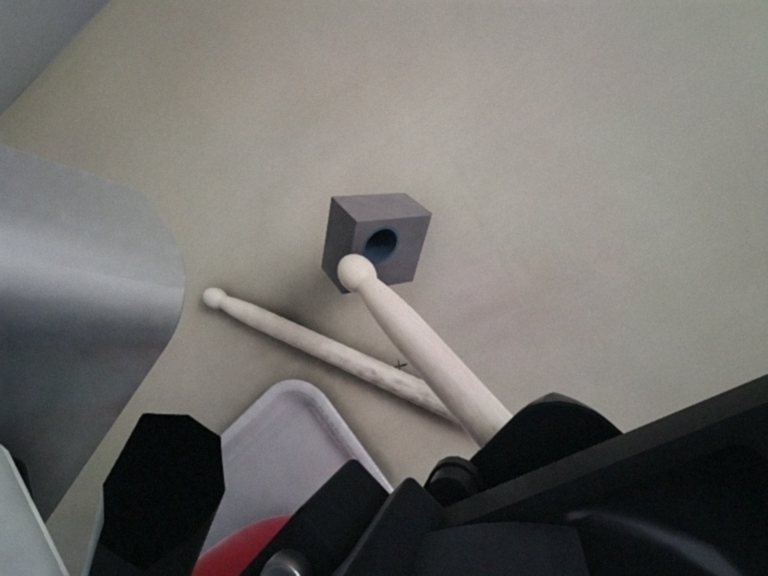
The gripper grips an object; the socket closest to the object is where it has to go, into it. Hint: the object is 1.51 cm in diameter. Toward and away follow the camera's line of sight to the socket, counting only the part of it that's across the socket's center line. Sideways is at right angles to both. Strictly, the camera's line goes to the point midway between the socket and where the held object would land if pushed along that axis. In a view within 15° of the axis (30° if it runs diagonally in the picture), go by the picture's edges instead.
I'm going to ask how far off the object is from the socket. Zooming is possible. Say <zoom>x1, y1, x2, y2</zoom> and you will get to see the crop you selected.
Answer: <zoom>240, 190, 430, 380</zoom>
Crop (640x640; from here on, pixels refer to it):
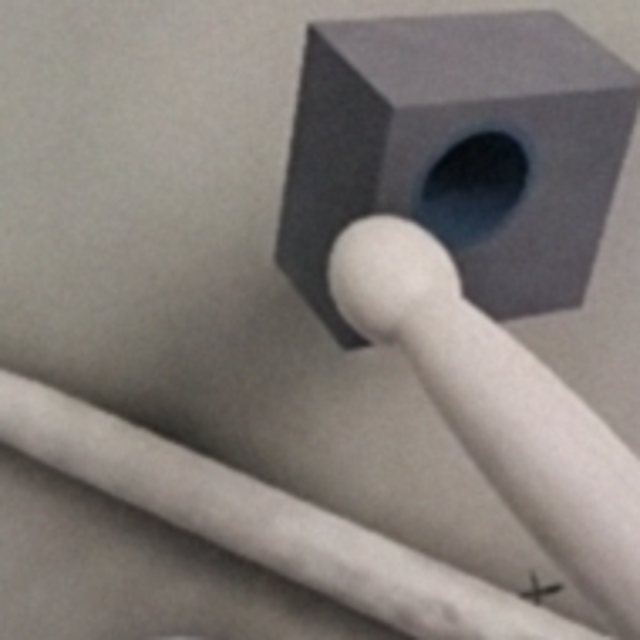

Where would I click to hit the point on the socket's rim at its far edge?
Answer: (502, 219)

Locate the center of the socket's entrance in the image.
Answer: (474, 186)

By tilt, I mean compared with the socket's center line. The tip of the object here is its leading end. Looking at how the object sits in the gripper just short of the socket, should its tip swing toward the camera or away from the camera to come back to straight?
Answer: Its tip should swing 7° away from the camera.

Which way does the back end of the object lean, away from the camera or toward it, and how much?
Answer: Away from the camera, 7 degrees.

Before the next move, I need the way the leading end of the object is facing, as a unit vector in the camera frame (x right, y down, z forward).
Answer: [-0.57, -0.62, 0.54]

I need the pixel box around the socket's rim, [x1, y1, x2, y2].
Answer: [420, 131, 527, 239]

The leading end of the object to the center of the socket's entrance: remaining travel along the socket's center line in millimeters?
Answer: 2.9 mm

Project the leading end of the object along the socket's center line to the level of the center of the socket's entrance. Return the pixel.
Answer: (343, 225)

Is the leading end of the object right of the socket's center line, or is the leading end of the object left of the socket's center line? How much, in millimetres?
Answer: 16.3 mm left

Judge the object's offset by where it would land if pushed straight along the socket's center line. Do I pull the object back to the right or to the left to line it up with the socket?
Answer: right

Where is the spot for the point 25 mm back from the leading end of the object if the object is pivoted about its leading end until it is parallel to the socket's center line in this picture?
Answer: (450, 349)

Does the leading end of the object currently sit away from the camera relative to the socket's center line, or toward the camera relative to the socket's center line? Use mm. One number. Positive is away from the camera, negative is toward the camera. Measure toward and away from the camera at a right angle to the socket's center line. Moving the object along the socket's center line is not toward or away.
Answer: -11.5

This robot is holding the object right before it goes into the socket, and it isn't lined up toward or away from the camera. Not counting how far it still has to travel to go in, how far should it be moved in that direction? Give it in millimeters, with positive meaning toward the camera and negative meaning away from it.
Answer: -11.5 mm

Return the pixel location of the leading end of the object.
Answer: (353, 237)

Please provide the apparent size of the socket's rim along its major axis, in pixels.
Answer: 125

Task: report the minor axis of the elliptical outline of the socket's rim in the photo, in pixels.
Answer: 87
